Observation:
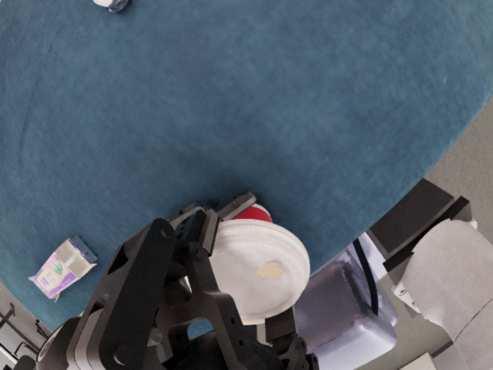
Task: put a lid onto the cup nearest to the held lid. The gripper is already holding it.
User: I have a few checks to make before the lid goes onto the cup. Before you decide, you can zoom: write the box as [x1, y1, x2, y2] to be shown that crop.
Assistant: [90, 100, 360, 370]
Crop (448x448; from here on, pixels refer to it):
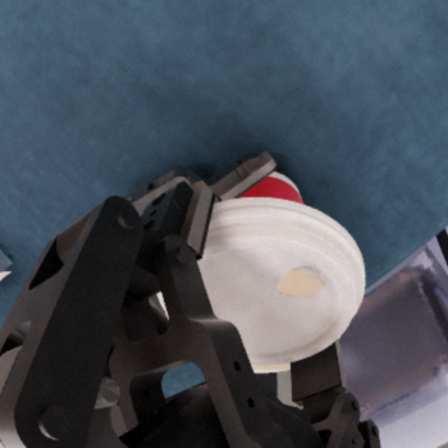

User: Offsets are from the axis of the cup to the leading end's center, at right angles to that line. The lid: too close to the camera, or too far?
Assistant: Too close

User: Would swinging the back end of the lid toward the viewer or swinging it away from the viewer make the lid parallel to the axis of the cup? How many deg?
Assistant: Toward, 1°

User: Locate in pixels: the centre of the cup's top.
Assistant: (259, 327)

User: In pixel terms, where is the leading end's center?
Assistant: (259, 286)

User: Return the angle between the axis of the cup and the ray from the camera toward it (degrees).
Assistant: 49°

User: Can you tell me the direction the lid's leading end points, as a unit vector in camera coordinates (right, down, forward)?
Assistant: [0.03, -0.38, 0.92]

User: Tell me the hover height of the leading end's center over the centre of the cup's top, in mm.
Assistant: 5.3 mm

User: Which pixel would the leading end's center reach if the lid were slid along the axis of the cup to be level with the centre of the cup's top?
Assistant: (259, 277)
